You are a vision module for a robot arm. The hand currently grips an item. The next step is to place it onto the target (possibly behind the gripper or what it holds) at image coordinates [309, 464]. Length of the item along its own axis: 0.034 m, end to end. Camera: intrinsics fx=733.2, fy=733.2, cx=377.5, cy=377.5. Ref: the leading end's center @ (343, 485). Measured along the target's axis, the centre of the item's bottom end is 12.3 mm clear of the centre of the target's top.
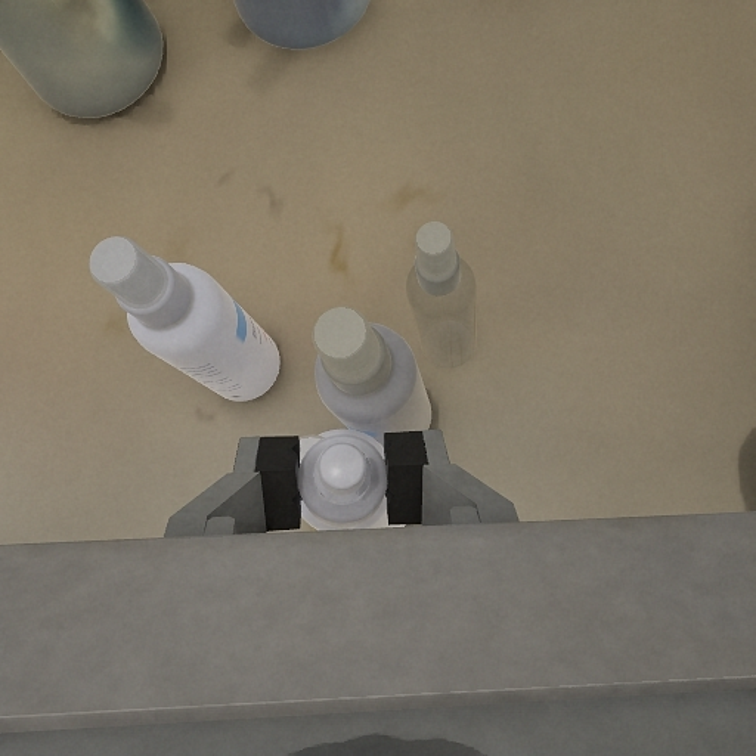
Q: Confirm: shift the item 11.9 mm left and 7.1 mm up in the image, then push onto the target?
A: Not yet. Tilt the item's tail end 10° left and 2° down in the image, pivoting on its leading end. Then make that move, and push it straight on.
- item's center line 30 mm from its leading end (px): (342, 468)
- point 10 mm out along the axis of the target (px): (301, 460)
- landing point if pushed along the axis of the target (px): (351, 489)
